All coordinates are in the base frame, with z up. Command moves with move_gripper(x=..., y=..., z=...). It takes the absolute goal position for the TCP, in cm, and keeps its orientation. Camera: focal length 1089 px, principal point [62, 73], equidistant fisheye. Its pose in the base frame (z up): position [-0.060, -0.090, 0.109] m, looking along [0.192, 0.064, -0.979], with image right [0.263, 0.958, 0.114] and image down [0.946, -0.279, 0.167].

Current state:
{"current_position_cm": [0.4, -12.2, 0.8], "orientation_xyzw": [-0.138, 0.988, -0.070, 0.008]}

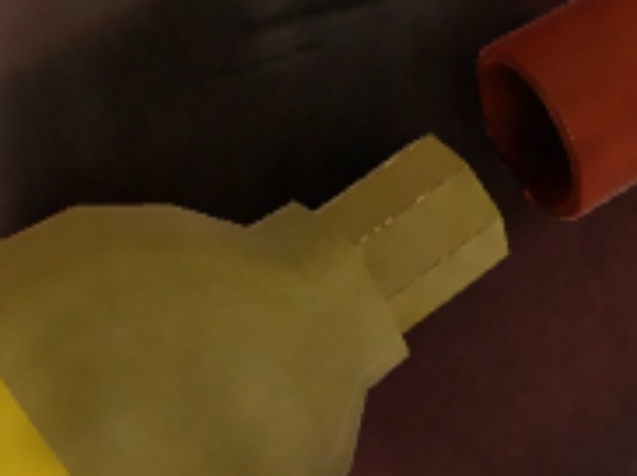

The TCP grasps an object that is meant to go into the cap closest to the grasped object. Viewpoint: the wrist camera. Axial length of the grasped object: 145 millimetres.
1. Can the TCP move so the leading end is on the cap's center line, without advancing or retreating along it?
move_gripper(x=0.1, y=-12.2, z=0.9)
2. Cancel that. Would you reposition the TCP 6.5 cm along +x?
move_gripper(x=6.9, y=-12.2, z=0.8)
